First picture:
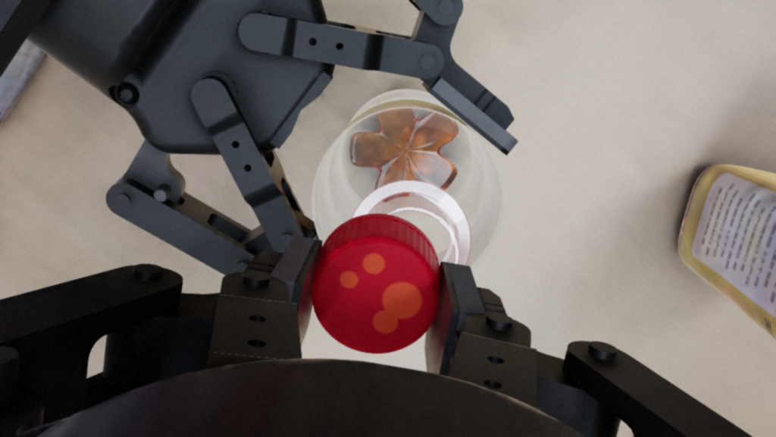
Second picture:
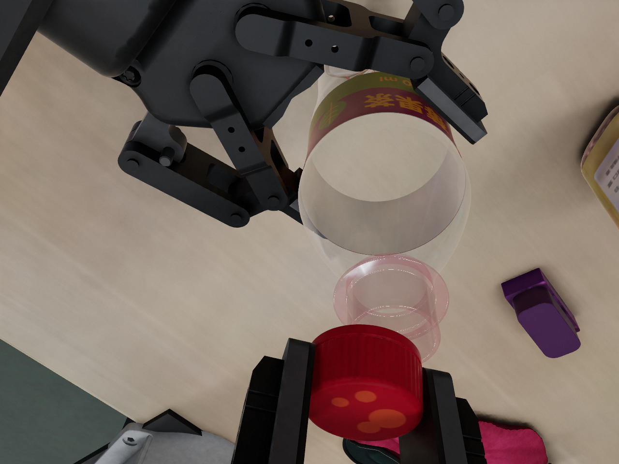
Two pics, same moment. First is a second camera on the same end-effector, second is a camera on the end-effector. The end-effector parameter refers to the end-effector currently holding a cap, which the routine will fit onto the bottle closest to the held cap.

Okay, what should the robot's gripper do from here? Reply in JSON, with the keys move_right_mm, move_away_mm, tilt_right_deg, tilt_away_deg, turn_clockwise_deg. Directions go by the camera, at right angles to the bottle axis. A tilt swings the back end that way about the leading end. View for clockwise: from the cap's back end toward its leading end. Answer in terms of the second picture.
{"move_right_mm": 7.7, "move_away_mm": -1.5, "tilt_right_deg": 2, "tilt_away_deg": -7, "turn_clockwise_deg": 0}

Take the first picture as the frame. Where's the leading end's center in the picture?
[378, 271]

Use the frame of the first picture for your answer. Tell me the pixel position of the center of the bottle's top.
[409, 255]

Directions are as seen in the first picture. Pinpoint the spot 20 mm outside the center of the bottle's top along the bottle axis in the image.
[408, 277]

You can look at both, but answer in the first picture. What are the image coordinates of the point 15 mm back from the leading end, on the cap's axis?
[374, 296]

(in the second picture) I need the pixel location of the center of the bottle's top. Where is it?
[393, 339]

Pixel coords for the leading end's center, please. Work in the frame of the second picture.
[363, 358]

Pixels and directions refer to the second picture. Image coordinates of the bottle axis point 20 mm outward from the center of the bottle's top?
[396, 403]

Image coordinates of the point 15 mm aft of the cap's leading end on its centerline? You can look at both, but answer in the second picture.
[361, 411]

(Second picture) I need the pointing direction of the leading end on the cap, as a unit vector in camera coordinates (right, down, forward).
[0.11, -0.67, 0.73]

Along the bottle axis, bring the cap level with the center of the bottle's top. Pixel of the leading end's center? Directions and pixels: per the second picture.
[364, 343]

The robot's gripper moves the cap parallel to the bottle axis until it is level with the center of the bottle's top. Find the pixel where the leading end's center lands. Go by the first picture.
[379, 265]
